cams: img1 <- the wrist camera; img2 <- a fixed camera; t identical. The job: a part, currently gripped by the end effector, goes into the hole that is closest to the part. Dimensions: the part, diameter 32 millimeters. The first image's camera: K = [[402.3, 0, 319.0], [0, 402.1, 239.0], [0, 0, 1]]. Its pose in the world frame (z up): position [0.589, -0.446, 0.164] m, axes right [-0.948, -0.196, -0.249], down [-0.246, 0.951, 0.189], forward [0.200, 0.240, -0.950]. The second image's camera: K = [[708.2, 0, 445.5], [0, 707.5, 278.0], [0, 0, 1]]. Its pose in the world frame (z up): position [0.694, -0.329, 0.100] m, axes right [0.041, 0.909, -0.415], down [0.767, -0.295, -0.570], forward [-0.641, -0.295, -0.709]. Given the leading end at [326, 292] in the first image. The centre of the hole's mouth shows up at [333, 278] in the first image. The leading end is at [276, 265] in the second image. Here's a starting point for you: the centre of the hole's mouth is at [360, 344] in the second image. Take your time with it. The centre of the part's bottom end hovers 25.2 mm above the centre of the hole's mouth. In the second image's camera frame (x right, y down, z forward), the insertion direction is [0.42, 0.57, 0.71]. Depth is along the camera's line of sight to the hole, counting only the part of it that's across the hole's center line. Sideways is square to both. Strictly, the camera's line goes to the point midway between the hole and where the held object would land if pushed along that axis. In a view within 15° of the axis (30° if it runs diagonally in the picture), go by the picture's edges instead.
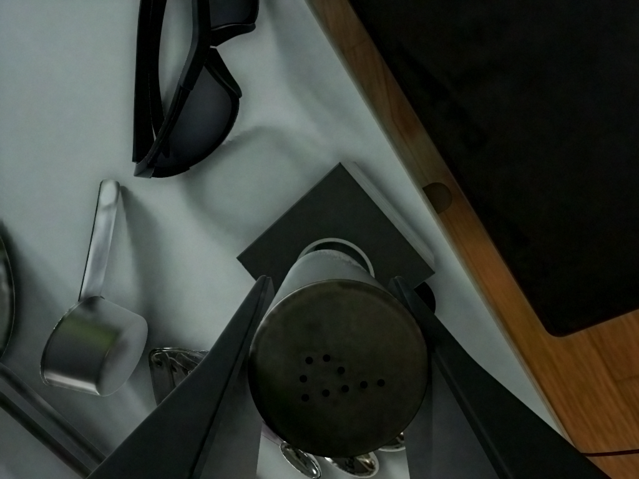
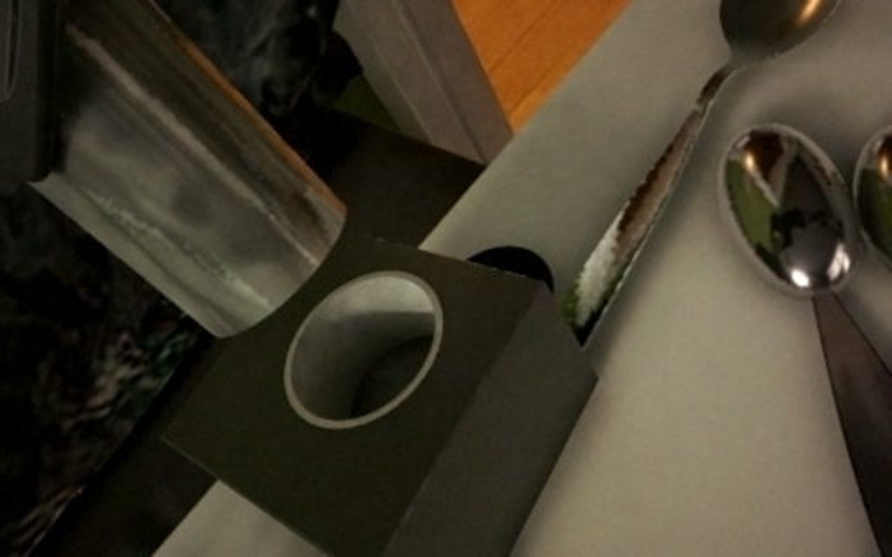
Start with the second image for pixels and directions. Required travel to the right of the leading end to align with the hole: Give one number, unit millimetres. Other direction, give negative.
0.7
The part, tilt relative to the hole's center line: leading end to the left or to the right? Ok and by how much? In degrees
Right, 2 degrees
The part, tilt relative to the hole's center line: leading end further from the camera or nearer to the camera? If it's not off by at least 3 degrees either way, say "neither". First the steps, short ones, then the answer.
If it were straight, the part would be seen about 54° from end-on
It's seen about 72° from end-on
Its back end leans 72 - 54 = 18° further from the camera, so its leading end points nearer to the camera
Answer: Nearer
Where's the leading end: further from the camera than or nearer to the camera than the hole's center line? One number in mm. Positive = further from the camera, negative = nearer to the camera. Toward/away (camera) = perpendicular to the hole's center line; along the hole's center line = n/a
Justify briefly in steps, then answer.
The second image: leading end at [276, 265], hole at [360, 344]
The first image: leading end at [326, 292], hole at [333, 278]
Let g be the gap along the axis, d the offset away from the second image's camera, and s the offset to the right in the second image
s ≈ -0.7 mm
In the second image it looks 20.5 mm out along the axis: 0.71 g + 0.7 d = 20.5
In the first image it looks 5.6 mm out along the axis: 0.35 g - 0.82 d + 0.46 s = 5.6
Solving: g = 25.3 mm, d = 3.6 mm
Answer: 3.6
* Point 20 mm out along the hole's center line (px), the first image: [322, 293]
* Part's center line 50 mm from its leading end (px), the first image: [332, 327]
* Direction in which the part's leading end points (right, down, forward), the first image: [-0.01, -0.04, 1.00]
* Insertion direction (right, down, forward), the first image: [0.25, -0.19, 0.95]
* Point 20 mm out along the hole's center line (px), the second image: [304, 288]
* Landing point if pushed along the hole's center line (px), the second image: [349, 337]
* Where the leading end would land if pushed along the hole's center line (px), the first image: [340, 274]
